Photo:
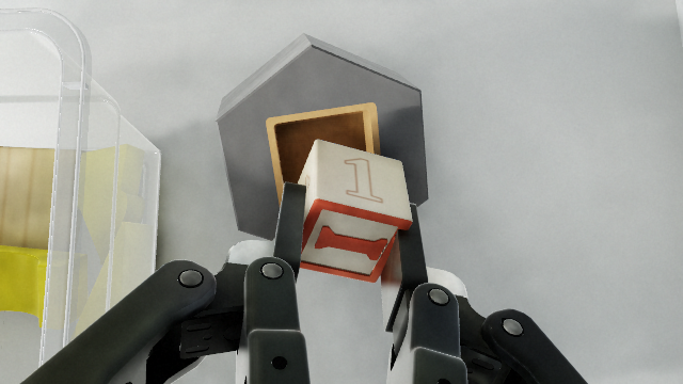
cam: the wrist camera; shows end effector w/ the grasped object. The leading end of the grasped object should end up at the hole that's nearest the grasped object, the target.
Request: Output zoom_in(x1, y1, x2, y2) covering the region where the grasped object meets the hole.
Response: zoom_in(210, 60, 420, 270)
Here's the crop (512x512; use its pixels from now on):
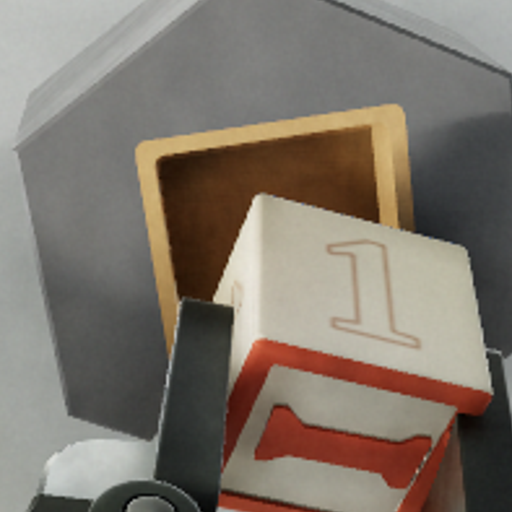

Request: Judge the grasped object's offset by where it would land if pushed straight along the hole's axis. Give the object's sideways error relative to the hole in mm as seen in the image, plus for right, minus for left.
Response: +3.1 mm

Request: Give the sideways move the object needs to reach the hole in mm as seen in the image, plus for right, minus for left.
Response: -3.1 mm

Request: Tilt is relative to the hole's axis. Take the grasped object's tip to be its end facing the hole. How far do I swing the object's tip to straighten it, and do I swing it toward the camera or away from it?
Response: 17°, away from the camera

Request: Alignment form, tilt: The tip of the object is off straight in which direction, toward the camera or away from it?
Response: The tip is off straight by 17° toward the camera.

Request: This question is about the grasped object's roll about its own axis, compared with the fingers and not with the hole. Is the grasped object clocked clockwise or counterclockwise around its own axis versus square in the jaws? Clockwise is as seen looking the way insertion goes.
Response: Clockwise

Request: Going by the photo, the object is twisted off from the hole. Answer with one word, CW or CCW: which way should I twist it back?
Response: CCW

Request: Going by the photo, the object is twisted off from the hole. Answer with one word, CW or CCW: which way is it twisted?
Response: CW

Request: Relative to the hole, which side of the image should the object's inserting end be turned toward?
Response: Left

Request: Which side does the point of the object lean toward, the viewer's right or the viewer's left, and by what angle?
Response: The viewer's right, 12°

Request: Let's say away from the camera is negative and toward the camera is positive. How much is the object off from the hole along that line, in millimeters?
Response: -5.3 mm

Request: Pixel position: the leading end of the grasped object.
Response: (326, 297)

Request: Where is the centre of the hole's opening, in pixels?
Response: (285, 250)

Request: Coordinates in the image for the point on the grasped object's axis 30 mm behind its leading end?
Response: (334, 454)

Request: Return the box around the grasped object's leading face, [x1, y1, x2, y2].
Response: [191, 187, 469, 394]

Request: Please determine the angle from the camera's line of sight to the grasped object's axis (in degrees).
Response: 40 deg

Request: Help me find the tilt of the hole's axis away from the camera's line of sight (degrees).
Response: 19 deg

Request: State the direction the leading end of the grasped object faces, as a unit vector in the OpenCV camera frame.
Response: [-0.03, -0.66, 0.75]

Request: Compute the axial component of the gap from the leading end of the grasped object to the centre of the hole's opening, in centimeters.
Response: 0.97 cm

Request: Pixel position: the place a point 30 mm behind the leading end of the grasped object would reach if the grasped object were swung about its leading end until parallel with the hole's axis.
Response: (360, 383)

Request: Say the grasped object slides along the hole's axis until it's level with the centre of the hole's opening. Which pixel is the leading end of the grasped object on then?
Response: (317, 275)
